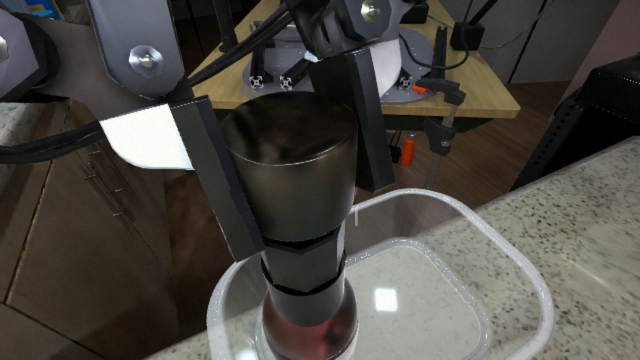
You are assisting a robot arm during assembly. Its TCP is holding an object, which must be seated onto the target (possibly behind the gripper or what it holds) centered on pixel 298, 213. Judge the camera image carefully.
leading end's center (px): [297, 194]
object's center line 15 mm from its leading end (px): [291, 154]
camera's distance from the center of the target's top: 8.7 cm
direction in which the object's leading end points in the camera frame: [0.04, 0.74, 0.67]
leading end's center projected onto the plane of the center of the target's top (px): [298, 204]
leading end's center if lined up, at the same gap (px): [297, 203]
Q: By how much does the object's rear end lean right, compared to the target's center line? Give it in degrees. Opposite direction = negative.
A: -1.0
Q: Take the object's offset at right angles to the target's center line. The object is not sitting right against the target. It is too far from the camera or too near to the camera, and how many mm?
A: Too far from the camera, by 3.3 mm.
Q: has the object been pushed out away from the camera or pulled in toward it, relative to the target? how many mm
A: pushed out away from the camera, 3.3 mm
